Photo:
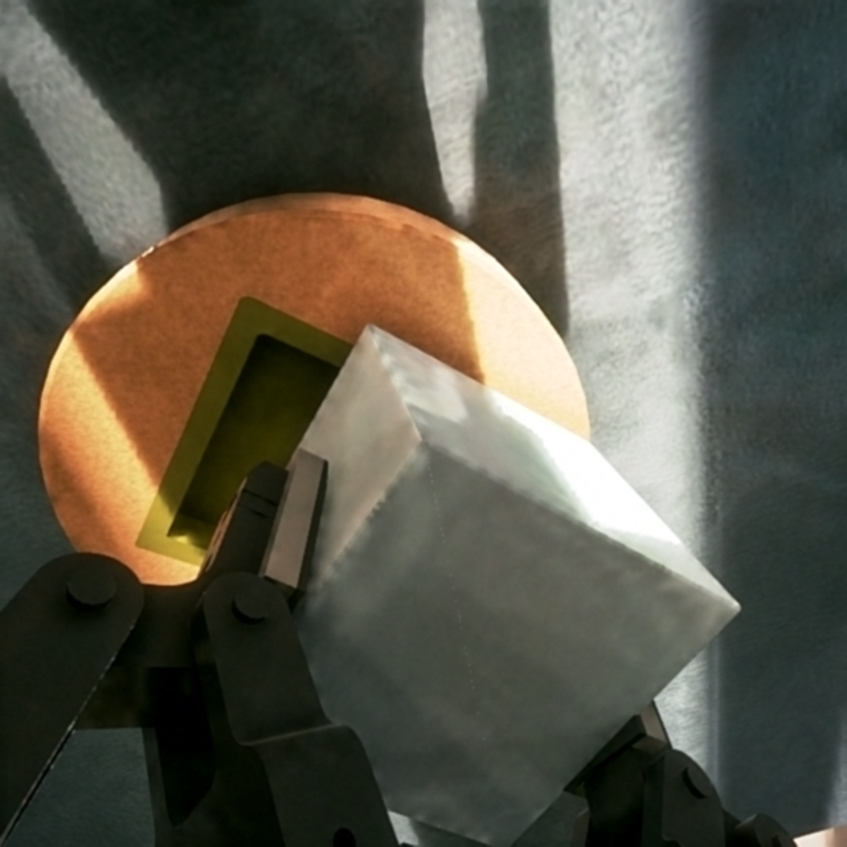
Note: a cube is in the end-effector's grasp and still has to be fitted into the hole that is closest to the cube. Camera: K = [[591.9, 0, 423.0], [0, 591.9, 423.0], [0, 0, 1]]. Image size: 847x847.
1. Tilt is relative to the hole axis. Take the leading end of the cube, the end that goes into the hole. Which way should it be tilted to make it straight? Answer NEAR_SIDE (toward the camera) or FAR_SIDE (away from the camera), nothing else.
NEAR_SIDE
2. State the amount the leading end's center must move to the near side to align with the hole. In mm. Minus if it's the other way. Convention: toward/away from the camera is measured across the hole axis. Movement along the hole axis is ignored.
-8
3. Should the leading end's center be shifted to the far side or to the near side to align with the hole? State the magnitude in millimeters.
far side, 8 mm
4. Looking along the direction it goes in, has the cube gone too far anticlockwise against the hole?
No
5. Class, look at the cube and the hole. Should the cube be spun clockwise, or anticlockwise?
anticlockwise
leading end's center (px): (417, 489)
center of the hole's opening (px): (329, 488)
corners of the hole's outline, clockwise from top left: (259, 329), (498, 439), (381, 607), (165, 536)
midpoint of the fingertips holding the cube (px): (442, 556)
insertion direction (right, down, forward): [-0.10, -0.49, 0.87]
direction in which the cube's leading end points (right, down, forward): [-0.10, -0.40, 0.91]
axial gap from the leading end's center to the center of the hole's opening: 13 mm
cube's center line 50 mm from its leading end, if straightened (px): (439, 633)
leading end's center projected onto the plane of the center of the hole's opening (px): (413, 463)
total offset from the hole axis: 27 mm
